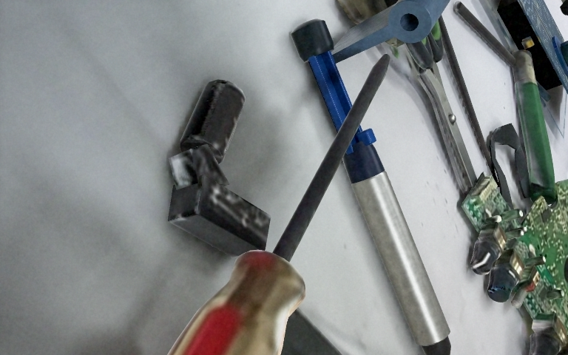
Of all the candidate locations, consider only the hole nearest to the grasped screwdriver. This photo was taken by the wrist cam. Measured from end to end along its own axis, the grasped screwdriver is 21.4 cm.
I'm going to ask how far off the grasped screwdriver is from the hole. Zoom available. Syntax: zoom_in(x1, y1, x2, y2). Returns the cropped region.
zoom_in(340, 0, 460, 120)
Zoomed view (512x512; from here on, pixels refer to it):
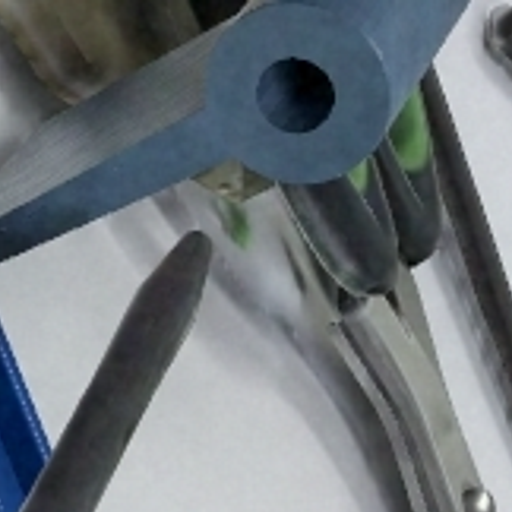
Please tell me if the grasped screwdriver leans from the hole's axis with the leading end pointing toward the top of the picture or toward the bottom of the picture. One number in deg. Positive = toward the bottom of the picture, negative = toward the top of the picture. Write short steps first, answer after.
Leading end at (198, 244)
30 mm back along its center line: (107, 404)
If it were straight, that would be at (99, 381)
The difference has a component of 22.0 px toward the bottom of the picture
At about 9.4 px/mm, that's 22.0 / 9.4 = 2.3 mm
Its back end leans asin(2.3 / 30) = 4° that way, so its leading end points toward the top of the picture
So: -4
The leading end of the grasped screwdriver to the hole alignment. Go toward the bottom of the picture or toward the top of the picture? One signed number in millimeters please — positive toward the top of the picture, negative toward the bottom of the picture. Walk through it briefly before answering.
Leading end at (198, 244), hole at (295, 95)
Gap along the axis ≈ 18.2 mm
Pushed straight in, it lands at (250, 171)
Its miss has a component of 82.6 px toward the bottom of the picture
Scale that way ≈ 8.99 px/mm
Offset = 82.6 / 8.99 = 9.2 mm
So: 9.2
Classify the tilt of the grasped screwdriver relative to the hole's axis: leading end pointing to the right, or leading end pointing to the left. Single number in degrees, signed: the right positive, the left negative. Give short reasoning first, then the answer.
Leading end at (198, 244)
30 mm back along its center line: (107, 404)
If it were straight, that would be at (99, 381)
The difference has a component of 9.7 px to the right
At about 10.47 px/mm, that's 9.7 / 10.47 = 0.9 mm
Its back end leans asin(0.9 / 30) = 2° that way, so its leading end points to the left
So: -2
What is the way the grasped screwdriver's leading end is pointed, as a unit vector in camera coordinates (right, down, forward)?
[0.39, -0.63, 0.67]
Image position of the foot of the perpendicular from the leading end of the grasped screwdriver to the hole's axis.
(243, 166)
